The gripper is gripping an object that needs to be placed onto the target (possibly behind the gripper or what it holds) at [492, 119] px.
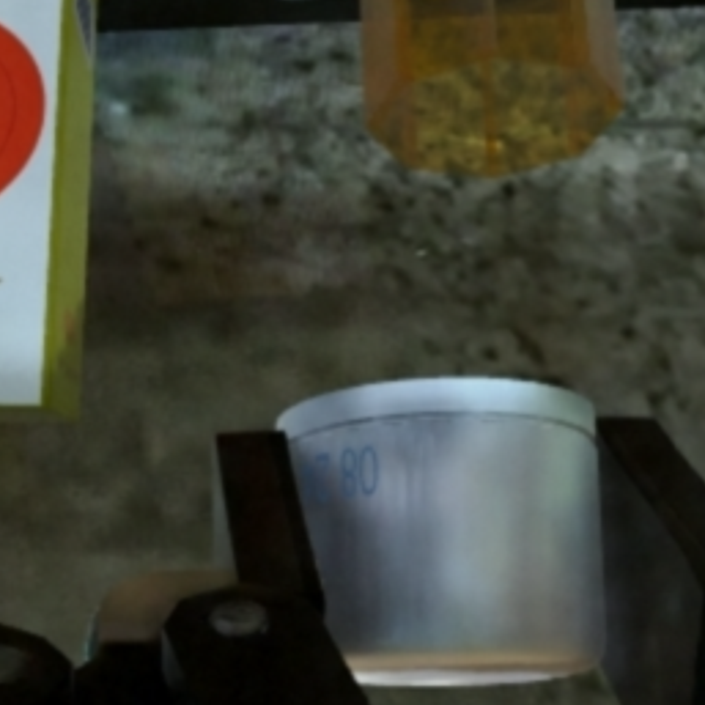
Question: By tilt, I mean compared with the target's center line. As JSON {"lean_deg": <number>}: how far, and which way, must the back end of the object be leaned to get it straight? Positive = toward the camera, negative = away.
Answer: {"lean_deg": 6}

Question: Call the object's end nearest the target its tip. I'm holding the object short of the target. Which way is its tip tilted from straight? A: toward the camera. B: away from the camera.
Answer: A

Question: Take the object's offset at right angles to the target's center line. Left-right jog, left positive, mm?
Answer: -8.0 mm

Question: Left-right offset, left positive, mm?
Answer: 8.0 mm

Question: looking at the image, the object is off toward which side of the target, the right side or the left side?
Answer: the left side

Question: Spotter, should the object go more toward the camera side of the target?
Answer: Yes

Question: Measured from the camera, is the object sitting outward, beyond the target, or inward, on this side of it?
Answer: Outward
